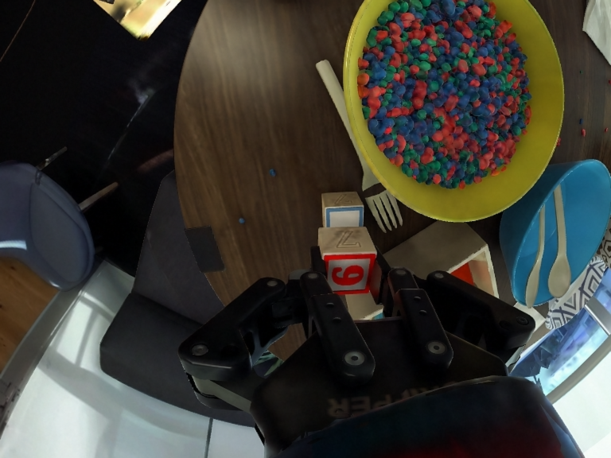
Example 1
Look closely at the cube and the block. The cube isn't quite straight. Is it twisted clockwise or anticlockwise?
clockwise

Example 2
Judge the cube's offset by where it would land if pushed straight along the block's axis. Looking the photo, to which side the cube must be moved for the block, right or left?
Right

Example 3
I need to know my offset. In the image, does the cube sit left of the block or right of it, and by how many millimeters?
Left of it, 7.2 mm

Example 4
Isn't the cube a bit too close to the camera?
Yes

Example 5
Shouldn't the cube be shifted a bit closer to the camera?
No

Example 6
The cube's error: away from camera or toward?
Toward the camera.
